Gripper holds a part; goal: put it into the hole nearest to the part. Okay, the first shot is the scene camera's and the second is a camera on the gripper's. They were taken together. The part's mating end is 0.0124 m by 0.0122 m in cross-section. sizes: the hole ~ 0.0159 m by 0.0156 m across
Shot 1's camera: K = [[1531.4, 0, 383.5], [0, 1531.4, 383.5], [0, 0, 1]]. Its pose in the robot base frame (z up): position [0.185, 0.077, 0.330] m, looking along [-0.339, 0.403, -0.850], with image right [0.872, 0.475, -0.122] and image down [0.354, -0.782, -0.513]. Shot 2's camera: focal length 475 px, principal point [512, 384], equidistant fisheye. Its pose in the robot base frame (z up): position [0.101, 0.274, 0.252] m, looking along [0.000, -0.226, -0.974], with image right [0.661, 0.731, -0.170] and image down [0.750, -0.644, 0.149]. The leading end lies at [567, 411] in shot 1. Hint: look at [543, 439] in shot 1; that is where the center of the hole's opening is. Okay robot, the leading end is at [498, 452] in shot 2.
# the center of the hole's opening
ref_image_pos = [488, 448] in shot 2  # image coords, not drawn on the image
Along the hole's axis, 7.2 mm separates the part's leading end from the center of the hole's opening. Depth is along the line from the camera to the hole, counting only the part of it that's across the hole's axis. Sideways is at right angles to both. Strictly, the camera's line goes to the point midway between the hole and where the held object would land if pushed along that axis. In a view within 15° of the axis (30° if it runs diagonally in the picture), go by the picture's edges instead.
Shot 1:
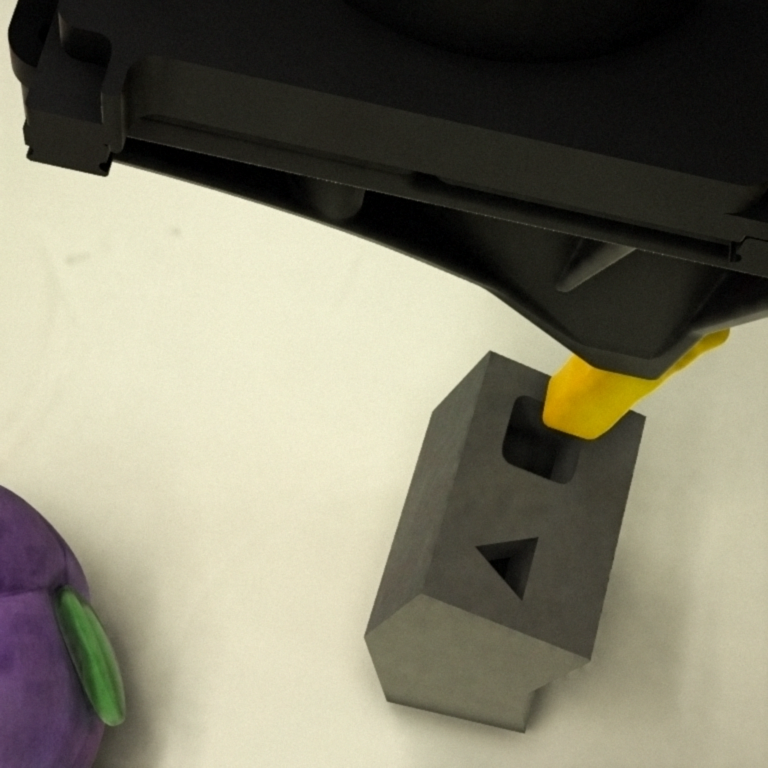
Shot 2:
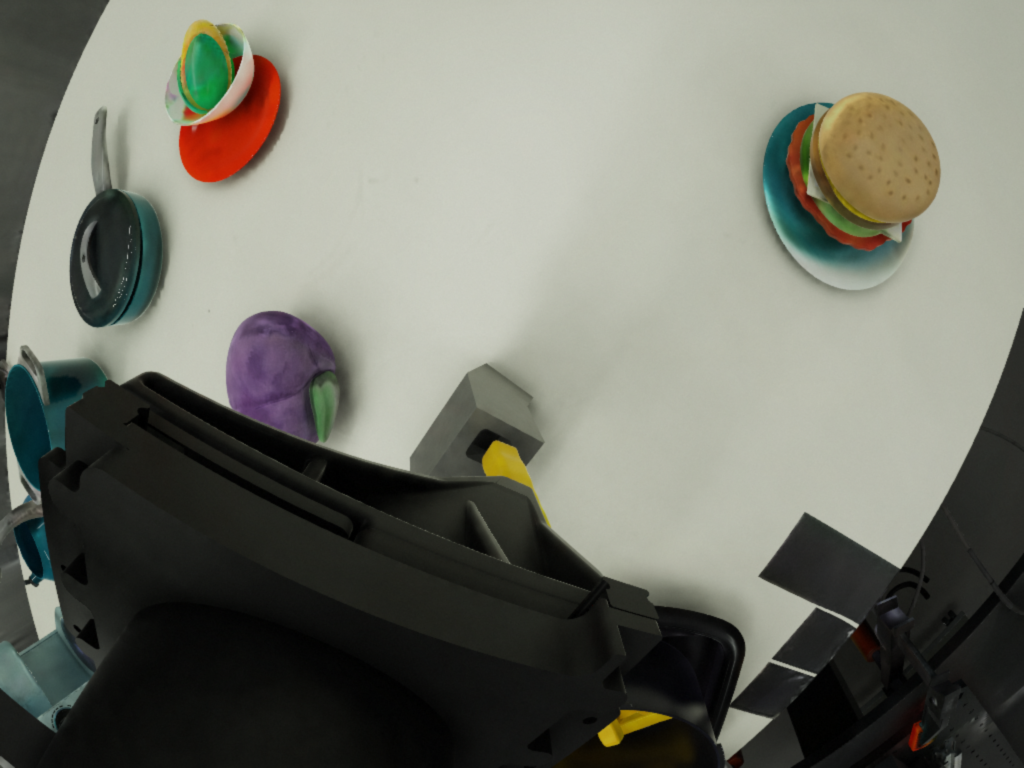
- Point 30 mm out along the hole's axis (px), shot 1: [609, 383]
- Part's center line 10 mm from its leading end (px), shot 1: [590, 392]
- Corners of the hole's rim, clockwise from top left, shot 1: [517, 390], [588, 420], [571, 489], [498, 459]
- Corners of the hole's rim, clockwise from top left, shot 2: [483, 426], [514, 442], [493, 469], [462, 454]
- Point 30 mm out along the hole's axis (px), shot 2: [500, 491]
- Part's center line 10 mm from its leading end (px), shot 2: [503, 465]
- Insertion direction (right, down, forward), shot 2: [-0.19, -0.41, 0.89]
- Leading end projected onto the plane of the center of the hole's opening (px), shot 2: [495, 442]
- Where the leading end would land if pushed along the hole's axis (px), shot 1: [552, 424]
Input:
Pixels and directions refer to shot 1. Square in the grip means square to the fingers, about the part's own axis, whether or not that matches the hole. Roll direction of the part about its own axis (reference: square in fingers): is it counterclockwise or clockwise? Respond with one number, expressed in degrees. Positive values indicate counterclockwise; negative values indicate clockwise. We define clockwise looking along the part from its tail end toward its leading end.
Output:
-2
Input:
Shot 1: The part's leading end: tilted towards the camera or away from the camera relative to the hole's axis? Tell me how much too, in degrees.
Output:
1° towards
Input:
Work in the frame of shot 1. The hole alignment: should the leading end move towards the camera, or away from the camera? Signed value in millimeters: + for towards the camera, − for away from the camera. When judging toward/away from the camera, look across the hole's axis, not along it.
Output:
3.9
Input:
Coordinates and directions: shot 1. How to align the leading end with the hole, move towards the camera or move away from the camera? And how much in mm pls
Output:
3.9 mm towards
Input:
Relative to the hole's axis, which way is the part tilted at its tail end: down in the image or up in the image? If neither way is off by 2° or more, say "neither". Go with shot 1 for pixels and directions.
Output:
neither
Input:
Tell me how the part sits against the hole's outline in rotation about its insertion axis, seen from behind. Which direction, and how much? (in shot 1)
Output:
Counterclockwise, 5 degrees
